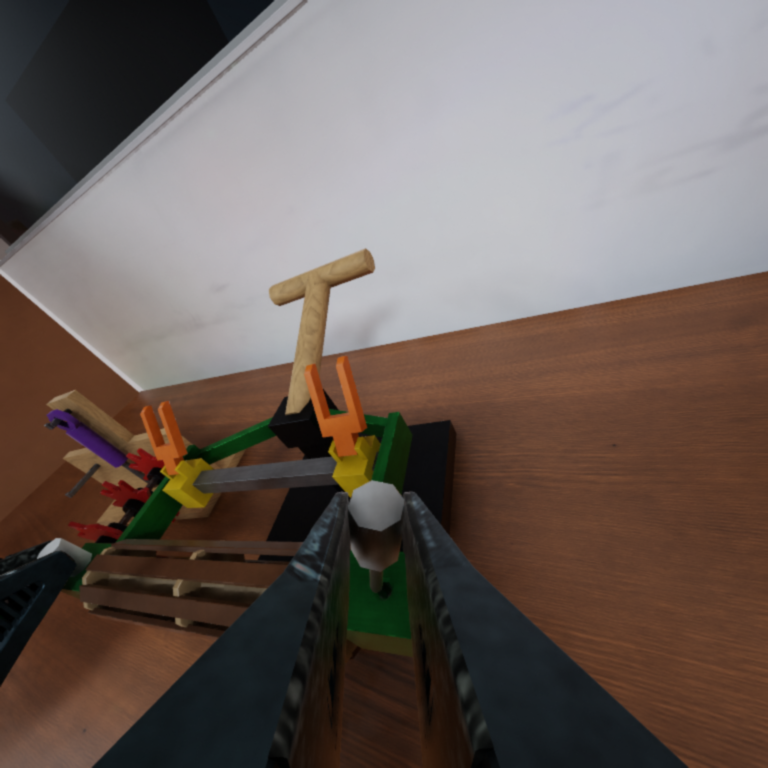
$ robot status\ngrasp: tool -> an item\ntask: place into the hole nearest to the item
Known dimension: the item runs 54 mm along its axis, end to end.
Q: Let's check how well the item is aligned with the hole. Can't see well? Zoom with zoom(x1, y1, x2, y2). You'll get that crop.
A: zoom(310, 520, 430, 640)
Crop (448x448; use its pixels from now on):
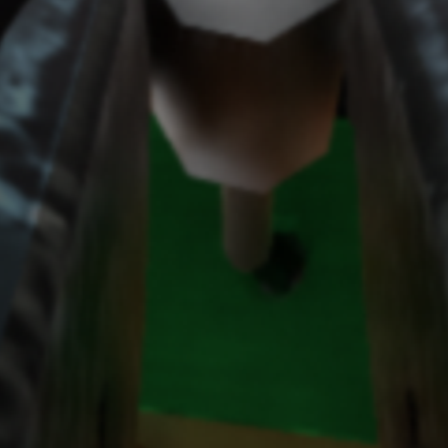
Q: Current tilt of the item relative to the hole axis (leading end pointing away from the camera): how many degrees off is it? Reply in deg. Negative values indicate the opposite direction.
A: +19.3
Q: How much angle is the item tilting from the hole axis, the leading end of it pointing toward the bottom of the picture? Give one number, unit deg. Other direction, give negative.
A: +16.5
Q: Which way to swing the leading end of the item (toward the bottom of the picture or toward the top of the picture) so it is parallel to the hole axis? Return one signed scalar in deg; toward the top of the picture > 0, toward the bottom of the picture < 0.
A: +16.5
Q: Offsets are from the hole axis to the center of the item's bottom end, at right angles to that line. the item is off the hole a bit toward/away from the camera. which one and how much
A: toward, 2 mm
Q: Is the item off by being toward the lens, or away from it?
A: Toward the lens, 2 mm.
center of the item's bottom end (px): [247, 263]
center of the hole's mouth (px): [274, 258]
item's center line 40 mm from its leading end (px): [248, 45]
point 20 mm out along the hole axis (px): [184, 173]
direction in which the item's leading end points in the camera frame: [-0.01, 0.78, 0.62]
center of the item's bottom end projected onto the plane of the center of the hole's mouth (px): [276, 288]
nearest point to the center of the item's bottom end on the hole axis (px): [246, 231]
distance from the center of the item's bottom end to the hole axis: 3 mm
